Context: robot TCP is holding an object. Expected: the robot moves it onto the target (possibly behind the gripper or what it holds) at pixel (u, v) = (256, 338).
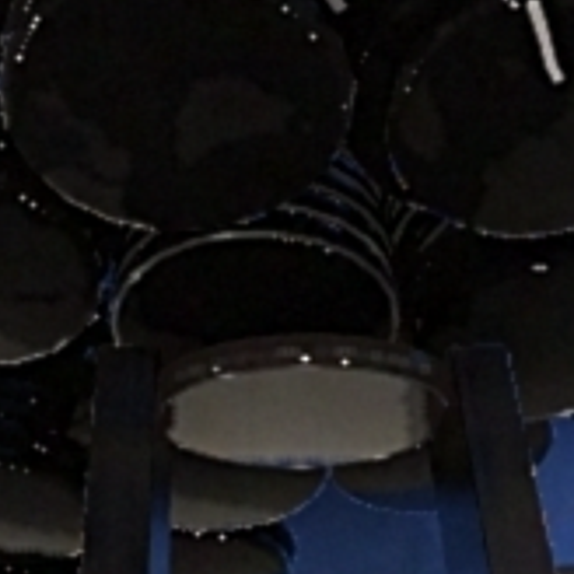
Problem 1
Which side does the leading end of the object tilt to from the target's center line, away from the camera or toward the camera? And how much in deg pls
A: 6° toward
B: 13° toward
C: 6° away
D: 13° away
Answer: B
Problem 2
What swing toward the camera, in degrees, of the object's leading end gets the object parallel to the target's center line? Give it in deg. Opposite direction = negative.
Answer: -13
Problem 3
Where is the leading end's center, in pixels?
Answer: (303,397)
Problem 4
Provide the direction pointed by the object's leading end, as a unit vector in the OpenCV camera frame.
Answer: [-0.06, -0.75, 0.66]
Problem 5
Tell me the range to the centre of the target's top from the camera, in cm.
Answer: 13.4 cm
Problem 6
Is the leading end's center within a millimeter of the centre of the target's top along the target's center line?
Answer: no
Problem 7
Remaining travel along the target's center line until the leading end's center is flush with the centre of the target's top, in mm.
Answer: 10 mm
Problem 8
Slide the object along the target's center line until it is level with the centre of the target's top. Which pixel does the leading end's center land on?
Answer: (298,334)
